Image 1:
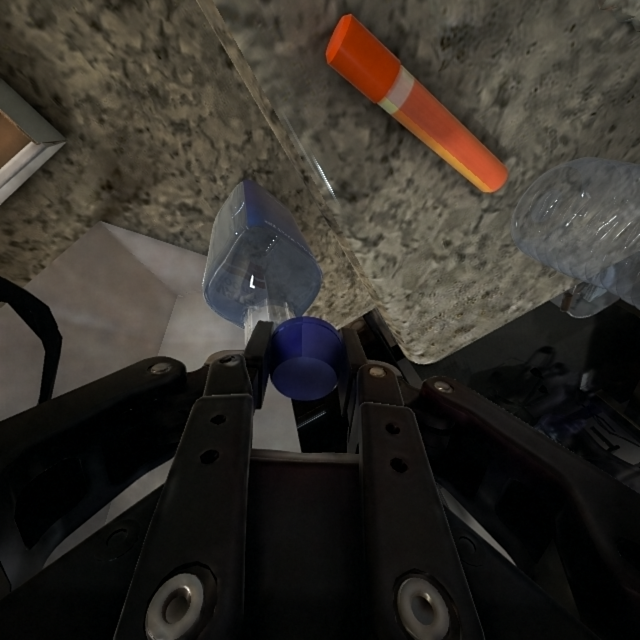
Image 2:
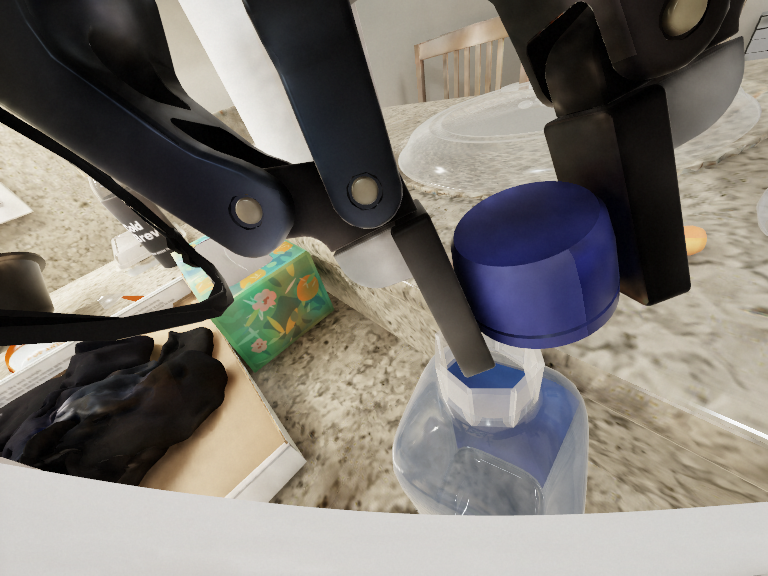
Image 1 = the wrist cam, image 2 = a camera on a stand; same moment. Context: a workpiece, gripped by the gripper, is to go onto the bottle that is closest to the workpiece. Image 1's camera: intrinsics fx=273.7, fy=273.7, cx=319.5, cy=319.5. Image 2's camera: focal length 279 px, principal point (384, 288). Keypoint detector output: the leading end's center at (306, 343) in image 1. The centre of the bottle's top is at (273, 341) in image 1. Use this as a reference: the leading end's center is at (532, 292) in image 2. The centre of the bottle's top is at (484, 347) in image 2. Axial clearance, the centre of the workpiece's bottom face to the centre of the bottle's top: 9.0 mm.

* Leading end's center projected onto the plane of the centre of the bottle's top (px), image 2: (529, 317)

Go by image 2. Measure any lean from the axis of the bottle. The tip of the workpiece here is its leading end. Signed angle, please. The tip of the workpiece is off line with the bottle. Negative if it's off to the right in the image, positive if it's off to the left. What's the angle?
-11°
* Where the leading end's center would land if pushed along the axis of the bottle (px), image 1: (302, 330)
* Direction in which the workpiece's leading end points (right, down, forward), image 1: [-0.01, -0.60, 0.80]
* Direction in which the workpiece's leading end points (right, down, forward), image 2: [0.46, 0.66, 0.60]
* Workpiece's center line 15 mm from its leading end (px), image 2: (522, 245)
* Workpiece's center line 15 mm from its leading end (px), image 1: (305, 368)

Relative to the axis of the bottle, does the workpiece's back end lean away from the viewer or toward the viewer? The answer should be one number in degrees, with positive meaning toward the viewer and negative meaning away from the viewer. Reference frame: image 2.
5

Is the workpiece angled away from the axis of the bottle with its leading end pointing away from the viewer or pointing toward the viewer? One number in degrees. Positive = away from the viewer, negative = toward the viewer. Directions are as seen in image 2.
5
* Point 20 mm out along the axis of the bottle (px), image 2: (482, 288)

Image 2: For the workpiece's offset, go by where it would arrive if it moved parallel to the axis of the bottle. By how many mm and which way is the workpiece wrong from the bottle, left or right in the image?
10 mm right
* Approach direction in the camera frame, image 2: [0.25, 0.73, 0.64]

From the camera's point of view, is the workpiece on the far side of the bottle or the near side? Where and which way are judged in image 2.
The far side

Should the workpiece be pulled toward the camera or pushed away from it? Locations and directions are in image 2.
pulled

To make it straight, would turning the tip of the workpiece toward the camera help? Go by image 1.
Yes

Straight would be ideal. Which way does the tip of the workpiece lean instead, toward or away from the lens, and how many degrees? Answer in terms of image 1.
Away from the lens, 3°
